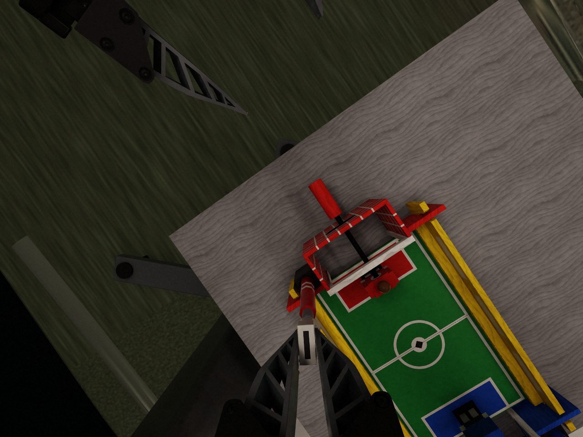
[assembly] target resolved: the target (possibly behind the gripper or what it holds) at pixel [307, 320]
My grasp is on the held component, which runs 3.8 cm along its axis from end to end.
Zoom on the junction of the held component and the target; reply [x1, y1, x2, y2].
[270, 290, 370, 390]
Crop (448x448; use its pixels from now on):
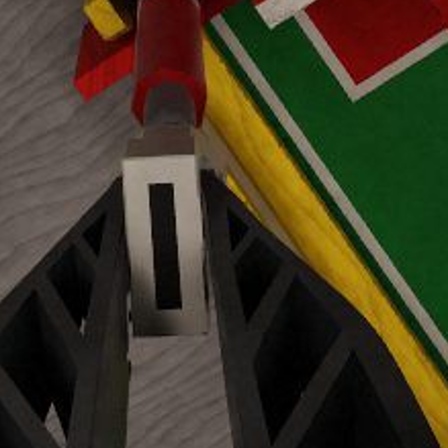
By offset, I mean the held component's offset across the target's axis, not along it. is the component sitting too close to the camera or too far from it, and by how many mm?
too far from the camera, 0.7 mm
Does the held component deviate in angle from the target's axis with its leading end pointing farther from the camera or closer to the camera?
farther
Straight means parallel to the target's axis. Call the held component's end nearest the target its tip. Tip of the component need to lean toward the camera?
Yes
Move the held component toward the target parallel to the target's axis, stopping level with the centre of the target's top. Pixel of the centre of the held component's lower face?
(171, 141)
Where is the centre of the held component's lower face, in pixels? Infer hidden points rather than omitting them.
(172, 181)
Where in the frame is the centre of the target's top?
(170, 137)
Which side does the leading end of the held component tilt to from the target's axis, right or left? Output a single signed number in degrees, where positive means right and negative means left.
+1
